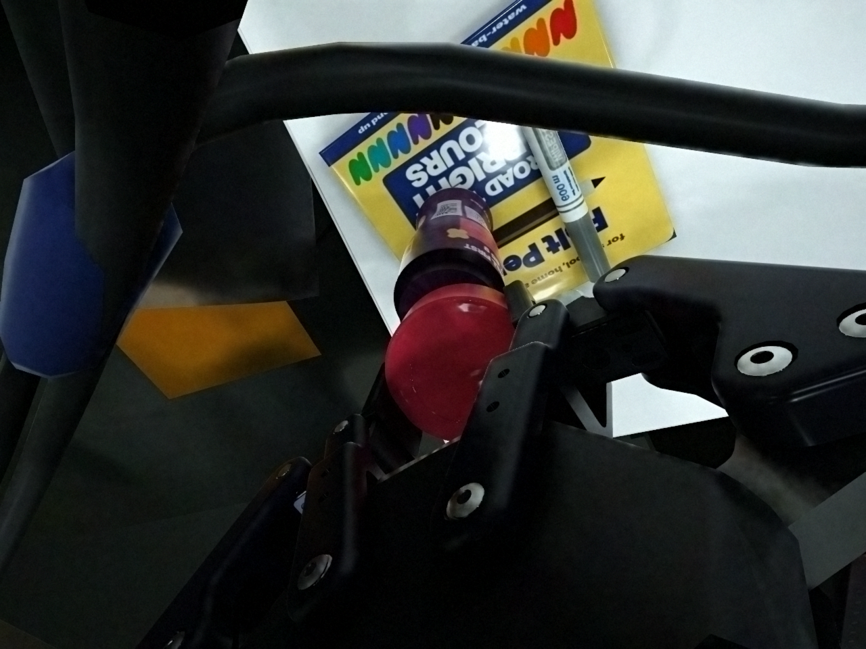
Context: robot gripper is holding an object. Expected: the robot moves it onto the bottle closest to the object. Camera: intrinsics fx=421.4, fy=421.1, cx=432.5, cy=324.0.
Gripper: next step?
Swing the object's tail end 4° right and 17° to the far side, pivoting on its leading end. Move the object 7 mm left and 3 mm to the far side. Then push it straight on.

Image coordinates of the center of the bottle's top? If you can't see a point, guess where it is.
[448, 314]

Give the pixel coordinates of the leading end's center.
[465, 352]

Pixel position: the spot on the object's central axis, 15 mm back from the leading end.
[463, 368]

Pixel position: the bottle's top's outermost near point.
[449, 268]

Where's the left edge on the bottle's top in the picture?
[398, 313]

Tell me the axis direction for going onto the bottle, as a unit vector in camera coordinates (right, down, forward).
[0.07, -0.55, 0.83]

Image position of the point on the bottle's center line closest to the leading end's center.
[445, 358]

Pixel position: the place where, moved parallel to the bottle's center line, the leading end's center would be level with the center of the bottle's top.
[465, 309]

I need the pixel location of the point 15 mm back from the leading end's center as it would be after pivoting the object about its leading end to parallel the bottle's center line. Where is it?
[465, 380]
